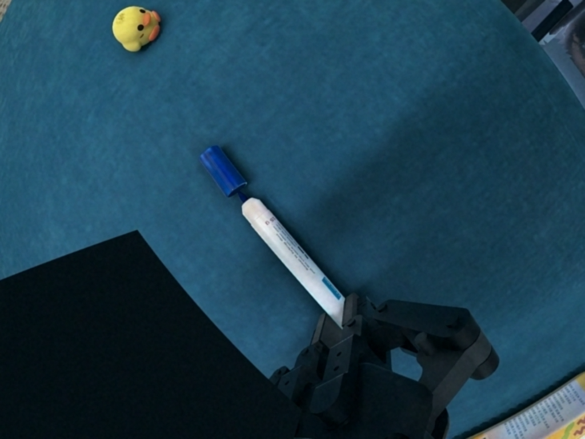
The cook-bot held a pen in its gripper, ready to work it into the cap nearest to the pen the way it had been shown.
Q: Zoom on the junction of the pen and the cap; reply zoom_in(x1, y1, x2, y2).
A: zoom_in(180, 150, 280, 250)
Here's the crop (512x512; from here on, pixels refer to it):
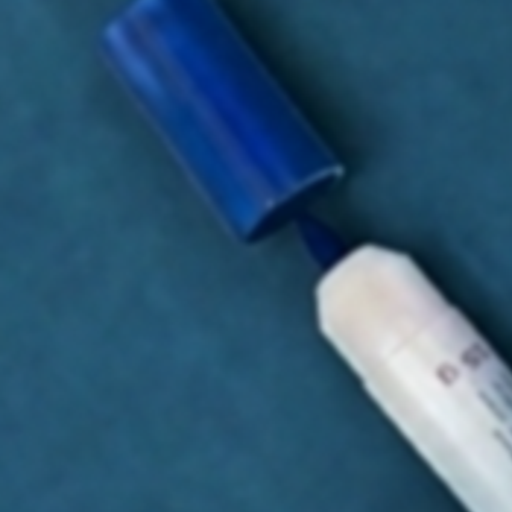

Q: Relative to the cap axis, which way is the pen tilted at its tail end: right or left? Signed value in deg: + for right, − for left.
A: 3

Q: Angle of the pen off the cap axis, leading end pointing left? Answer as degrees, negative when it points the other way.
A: 3

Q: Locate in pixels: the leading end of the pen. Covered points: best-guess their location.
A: (300, 216)

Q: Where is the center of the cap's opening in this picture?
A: (291, 208)

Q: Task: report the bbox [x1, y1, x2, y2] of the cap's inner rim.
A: [244, 171, 338, 244]

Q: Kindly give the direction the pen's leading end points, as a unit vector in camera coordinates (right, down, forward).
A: [-0.65, -0.76, 0.02]

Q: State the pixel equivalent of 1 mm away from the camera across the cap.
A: 1.6

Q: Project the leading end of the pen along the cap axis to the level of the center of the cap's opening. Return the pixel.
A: (295, 209)

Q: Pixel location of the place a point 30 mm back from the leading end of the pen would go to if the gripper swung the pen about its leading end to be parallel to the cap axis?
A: (454, 418)

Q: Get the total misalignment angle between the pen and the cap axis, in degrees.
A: 3°
